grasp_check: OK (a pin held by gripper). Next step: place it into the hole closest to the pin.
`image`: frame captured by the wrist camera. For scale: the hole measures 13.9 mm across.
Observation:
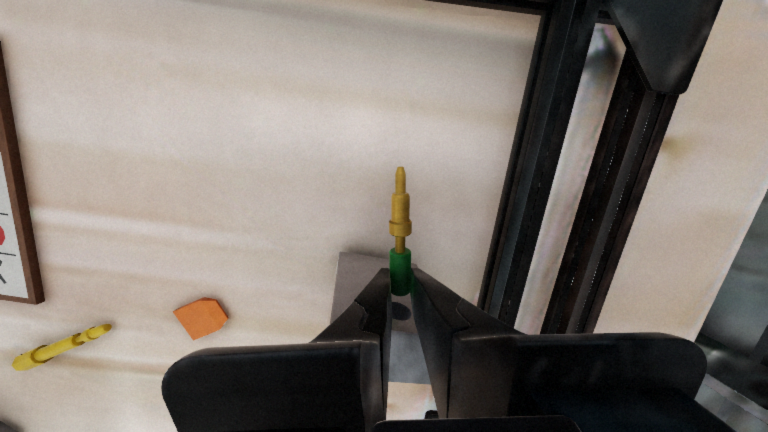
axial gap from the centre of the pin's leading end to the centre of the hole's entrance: 11.7 mm
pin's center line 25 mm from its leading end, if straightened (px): (414, 240)
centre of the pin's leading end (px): (400, 290)
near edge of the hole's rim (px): (395, 319)
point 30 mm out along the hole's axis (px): (413, 253)
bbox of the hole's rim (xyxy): [383, 301, 411, 320]

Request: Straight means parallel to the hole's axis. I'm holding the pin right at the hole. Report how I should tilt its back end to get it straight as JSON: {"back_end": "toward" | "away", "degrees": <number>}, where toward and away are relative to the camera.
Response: {"back_end": "away", "degrees": 6}

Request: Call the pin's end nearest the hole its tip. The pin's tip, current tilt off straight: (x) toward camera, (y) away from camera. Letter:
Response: y
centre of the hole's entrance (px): (397, 310)
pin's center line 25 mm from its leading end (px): (400, 240)

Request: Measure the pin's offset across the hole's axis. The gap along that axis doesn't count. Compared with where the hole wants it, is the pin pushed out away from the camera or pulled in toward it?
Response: Pulled in

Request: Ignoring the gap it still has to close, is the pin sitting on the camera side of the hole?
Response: Yes

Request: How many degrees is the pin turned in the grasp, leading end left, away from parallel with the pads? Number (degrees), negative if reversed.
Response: 1
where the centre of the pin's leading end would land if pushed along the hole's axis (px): (394, 312)

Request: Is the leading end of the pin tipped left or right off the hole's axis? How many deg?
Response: right, 13°
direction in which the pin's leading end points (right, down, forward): [0.02, 0.96, 0.28]
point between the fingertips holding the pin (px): (399, 280)
